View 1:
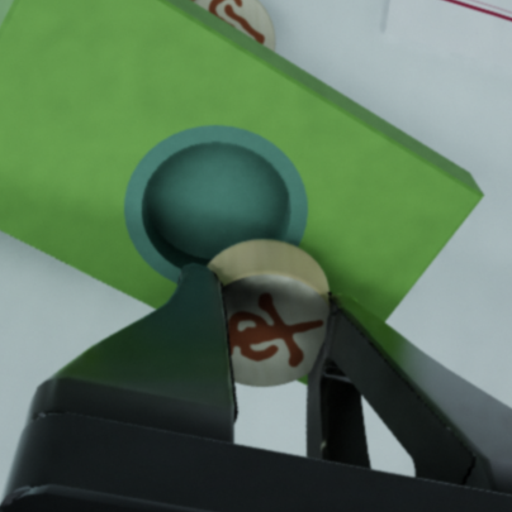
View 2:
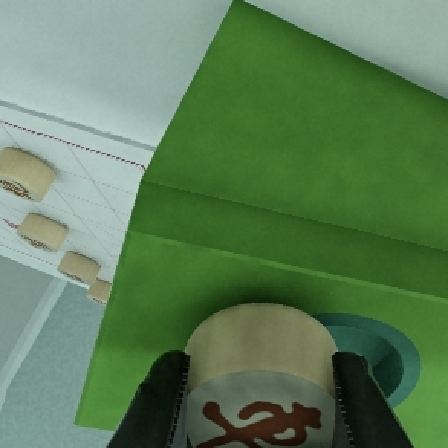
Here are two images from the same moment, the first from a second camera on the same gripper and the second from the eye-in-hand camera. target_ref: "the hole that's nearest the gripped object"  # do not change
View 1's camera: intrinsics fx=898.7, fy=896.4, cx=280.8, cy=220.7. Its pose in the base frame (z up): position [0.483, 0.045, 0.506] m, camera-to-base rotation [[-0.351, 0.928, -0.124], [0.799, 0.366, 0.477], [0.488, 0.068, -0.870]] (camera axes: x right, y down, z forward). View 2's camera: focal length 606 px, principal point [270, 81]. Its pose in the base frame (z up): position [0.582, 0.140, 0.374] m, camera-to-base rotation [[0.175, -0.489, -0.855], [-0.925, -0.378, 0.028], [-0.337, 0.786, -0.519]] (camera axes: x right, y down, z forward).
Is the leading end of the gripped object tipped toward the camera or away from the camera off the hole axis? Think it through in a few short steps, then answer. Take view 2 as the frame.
If it were straight, the gripped object would be seen about 55° from end-on
It's seen about 51° from end-on
Its tail end leans 55 - 51 = 4° toward the camera, so its leading end points away from the camera
=> Away

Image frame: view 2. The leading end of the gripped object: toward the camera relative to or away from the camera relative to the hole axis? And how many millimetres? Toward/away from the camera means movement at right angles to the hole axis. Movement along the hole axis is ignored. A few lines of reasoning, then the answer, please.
View 2: leading end at [261, 355], hole at [326, 375]
View 1: leading end at [262, 293], hole at [216, 212]
Let g be the gap along the axis, d the offset away from view 2's camera, and s the offset to the right in view 2
s ≈ -10.9 mm
In view 2 it looks -3.7 mm out along the axis: 0.84 g + 0.54 d + 0.03 s = -3.7
In view 1 it looks 14.9 mm out along the axis: 0.41 g - 0.9 d - 0.12 s = 14.9
Solving: g = 4.4 mm, d = -13.1 mm
=> Toward, 13.1 mm

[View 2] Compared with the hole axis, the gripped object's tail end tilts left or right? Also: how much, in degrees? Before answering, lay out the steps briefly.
Leading end at [261, 355]
10 mm back along its center line: [260, 413]
If it were straight, that would be at [262, 416]
The difference has a component of 1.4 px left
At about 6.78 px/mm, that's 1.4 / 6.78 = 0.2 mm
Its tail end leans asin(0.2 / 10) = 1° that way, so its leading end points right
=> Left, 1°
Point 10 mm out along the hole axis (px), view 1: [215, 235]
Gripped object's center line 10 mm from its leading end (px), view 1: [264, 325]
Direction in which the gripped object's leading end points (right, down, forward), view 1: [-0.06, -0.49, 0.87]
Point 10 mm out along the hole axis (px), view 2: [332, 431]
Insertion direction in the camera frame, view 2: [-0.02, -0.51, 0.86]
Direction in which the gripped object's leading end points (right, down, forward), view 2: [0.01, -0.44, 0.90]
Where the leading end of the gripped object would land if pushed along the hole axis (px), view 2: [261, 331]
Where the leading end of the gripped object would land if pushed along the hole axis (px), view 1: [261, 282]
